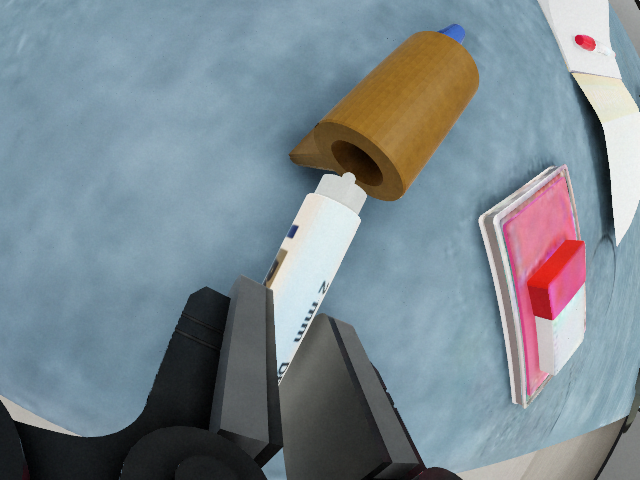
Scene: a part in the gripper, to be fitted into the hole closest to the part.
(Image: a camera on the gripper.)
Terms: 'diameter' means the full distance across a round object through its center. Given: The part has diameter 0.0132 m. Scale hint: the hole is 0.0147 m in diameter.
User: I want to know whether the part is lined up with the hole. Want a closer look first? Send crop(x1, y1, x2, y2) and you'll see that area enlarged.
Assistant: crop(140, 70, 420, 350)
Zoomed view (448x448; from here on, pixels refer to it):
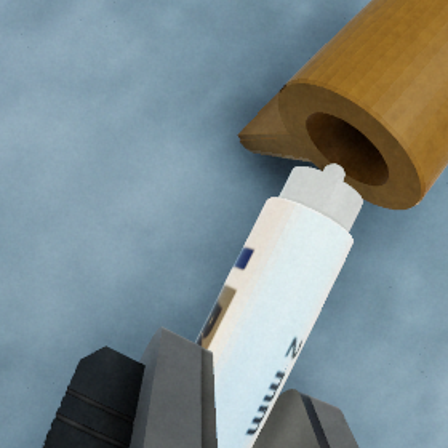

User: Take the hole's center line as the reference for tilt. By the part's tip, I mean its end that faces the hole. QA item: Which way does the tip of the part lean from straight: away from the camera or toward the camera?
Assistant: The tip leans 3° toward the camera.

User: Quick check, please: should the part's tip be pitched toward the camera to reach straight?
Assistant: No

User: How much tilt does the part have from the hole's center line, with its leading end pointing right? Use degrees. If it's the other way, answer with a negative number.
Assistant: -13

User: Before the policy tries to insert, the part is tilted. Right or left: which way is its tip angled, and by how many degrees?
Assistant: Left, 13 degrees

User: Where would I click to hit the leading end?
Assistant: [338, 165]

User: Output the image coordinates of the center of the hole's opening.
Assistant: [346, 150]

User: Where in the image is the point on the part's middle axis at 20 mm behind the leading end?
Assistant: [275, 292]

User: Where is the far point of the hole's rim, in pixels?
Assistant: [333, 165]

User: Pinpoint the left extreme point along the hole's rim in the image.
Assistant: [306, 118]

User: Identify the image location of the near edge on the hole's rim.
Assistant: [361, 132]

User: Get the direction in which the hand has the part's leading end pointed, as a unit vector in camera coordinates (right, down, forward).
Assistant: [0.44, -0.89, 0.10]

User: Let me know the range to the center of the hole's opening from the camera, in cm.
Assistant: 7.2 cm

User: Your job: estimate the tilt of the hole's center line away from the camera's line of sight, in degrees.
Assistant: 65

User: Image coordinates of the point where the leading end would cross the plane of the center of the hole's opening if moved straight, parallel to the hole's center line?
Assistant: [349, 152]

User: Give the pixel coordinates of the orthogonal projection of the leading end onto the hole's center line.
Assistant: [335, 163]
